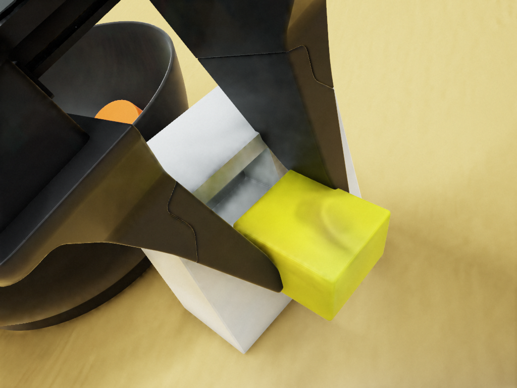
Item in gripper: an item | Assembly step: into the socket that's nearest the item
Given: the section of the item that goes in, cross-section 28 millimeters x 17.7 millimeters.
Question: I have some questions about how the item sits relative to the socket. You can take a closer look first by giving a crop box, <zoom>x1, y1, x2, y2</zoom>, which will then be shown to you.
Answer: <zoom>120, 50, 410, 340</zoom>
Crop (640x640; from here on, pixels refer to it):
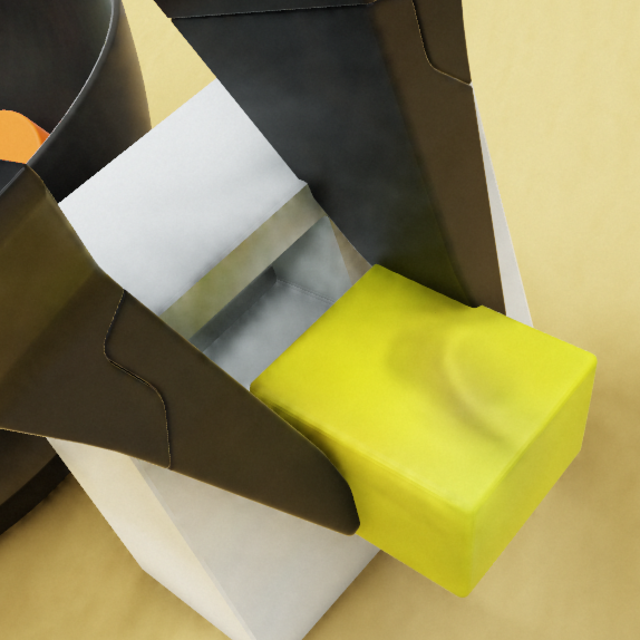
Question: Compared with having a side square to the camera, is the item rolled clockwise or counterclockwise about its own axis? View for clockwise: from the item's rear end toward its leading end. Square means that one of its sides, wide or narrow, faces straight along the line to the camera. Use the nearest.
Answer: clockwise
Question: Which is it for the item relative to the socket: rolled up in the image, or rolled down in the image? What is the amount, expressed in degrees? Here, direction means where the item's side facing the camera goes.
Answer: up, 6.2°
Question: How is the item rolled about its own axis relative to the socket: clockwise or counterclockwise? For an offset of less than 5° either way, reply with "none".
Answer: clockwise
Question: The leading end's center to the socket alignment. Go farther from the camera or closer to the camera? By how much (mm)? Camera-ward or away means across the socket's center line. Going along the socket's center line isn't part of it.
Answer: closer, 3.8 mm
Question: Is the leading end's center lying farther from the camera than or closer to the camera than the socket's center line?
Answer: farther
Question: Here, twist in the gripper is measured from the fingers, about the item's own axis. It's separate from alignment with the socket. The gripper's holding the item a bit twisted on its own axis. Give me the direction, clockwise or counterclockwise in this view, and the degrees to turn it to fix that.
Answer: Counterclockwise, 15.9°
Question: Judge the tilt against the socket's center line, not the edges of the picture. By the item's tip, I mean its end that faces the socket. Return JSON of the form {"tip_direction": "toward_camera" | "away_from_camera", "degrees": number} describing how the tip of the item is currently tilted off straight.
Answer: {"tip_direction": "toward_camera", "degrees": 11.3}
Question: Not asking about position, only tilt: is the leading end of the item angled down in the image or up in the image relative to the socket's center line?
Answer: up
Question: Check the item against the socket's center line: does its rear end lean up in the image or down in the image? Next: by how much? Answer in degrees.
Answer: down, 2.7°
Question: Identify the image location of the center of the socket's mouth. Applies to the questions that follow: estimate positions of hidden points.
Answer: (276, 332)
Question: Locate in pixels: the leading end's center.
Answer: (318, 363)
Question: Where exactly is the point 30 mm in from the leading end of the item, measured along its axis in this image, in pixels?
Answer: (518, 470)
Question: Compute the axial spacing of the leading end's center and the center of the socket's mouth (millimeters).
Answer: 5.7 mm
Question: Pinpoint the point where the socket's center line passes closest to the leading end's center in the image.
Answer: (305, 346)
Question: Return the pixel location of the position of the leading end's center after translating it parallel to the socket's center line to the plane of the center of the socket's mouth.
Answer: (289, 350)
